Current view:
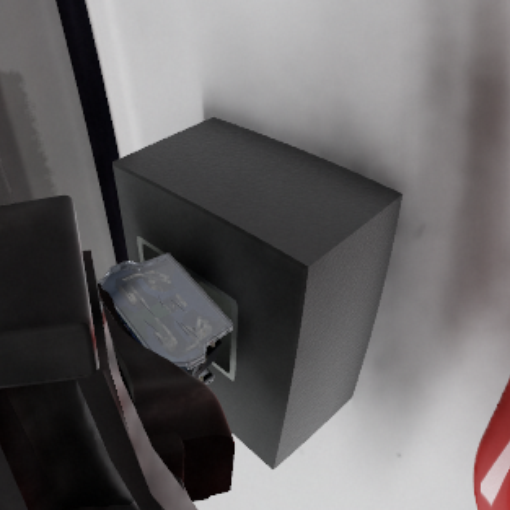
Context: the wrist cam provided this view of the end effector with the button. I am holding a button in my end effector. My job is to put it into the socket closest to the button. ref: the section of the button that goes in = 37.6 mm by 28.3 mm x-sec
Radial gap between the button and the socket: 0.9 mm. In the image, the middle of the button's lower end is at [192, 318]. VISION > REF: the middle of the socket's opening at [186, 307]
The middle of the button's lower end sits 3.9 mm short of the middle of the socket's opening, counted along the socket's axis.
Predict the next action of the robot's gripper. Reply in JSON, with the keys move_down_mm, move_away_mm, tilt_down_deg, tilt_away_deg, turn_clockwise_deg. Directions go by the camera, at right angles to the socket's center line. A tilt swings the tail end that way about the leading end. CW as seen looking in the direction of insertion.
{"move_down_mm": -3.7, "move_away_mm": 7.6, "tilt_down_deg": 6, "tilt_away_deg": 0, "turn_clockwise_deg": -13}
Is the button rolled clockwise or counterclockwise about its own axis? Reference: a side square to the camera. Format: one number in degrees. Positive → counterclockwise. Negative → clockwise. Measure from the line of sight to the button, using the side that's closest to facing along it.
28
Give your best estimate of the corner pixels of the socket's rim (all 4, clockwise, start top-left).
[141, 241], [231, 302], [229, 375], [150, 311]
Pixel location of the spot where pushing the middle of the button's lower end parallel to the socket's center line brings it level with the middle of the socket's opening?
[202, 311]
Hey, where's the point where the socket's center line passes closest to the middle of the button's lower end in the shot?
[176, 313]
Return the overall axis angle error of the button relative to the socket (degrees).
6
